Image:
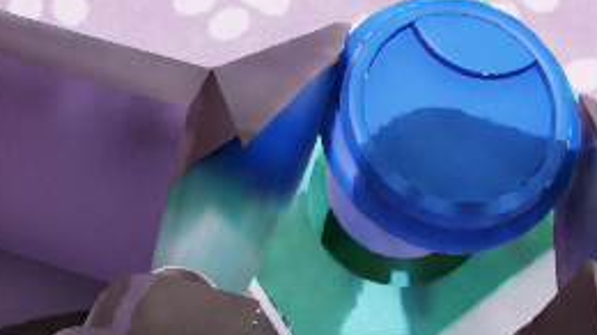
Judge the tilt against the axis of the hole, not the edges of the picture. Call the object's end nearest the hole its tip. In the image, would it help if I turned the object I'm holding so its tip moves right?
Yes
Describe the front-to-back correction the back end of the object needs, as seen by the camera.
Leaning away from the camera
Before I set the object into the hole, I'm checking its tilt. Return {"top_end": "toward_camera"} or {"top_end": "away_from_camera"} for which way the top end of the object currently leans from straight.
{"top_end": "toward_camera"}
